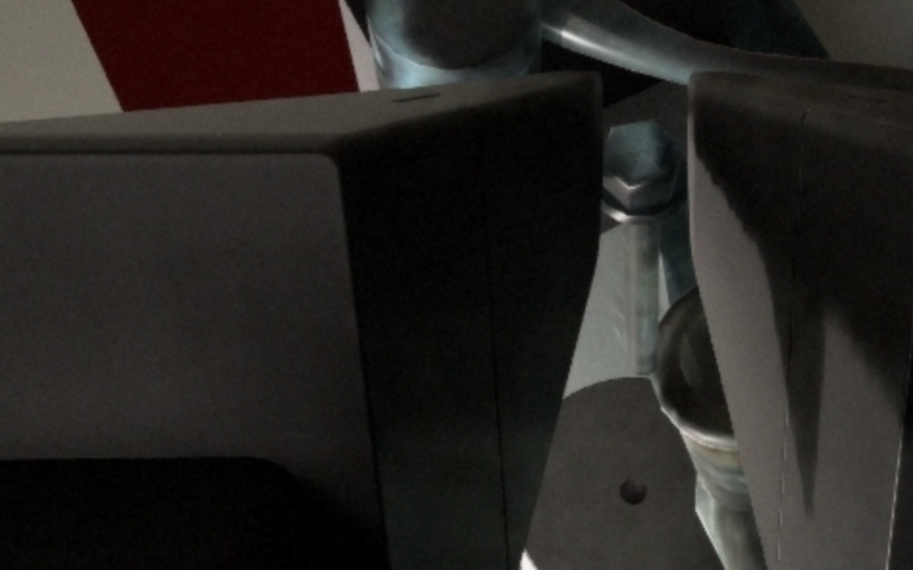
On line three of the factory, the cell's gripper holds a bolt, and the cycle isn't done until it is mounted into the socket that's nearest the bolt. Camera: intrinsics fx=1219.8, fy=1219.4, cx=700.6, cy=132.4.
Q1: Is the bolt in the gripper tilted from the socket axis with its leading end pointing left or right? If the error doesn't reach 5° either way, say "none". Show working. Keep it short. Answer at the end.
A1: Leading end at (642, 363)
50 mm back along its center line: (641, 199)
If it were straight, that would be at (665, 201)
The difference has a component of 24.7 px left
At about 9.26 px/mm, that's 24.7 / 9.26 = 2.7 mm
Its tail end leans asin(2.7 / 50) = 3° that way, so its leading end points right
So: none
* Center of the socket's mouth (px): (633, 491)
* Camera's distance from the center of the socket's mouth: 24.6 cm
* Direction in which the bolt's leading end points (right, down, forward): [-0.04, 0.52, 0.86]
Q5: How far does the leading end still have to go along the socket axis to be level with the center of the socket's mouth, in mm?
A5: Unclear when looking along the axis: probably 68 to 94 mm. A side view would settle it.
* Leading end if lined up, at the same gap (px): (654, 361)
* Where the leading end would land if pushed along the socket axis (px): (624, 492)
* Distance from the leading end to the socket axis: 1.7 mm
